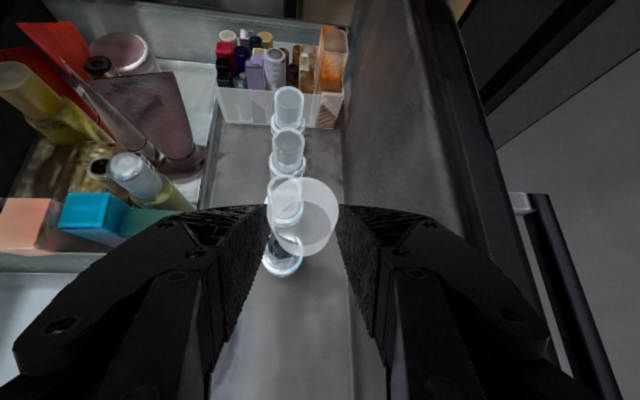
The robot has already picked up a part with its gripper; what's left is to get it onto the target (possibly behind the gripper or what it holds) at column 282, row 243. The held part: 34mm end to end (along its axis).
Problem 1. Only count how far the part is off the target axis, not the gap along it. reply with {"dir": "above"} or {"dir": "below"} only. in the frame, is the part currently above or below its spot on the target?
{"dir": "below"}

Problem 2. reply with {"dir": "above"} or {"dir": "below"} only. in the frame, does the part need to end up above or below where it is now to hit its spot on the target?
{"dir": "above"}

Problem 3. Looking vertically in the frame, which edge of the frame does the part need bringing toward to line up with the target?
The top edge

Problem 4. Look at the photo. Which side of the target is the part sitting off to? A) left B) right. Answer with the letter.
B

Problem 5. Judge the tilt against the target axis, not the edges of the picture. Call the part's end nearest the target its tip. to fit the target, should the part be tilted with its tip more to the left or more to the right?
left
